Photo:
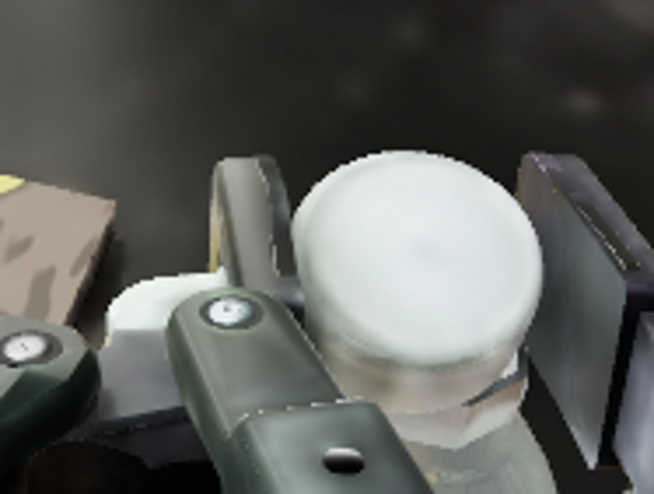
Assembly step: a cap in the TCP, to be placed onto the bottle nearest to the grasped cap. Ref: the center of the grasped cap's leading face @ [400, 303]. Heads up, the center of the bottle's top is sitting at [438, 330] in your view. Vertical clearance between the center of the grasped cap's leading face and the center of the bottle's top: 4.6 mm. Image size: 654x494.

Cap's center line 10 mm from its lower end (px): [413, 260]
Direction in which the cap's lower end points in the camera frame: [-0.02, 0.51, 0.86]
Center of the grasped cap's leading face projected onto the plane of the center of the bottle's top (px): [393, 329]

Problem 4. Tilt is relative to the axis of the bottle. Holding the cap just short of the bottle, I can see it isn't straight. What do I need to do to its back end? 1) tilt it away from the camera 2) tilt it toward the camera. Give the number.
1

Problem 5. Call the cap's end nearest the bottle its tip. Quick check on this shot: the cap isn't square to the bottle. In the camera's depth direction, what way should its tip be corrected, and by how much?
Toward the camera, 16°

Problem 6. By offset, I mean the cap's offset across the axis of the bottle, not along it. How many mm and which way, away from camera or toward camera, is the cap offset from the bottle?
2 mm toward the camera.
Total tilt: 16°
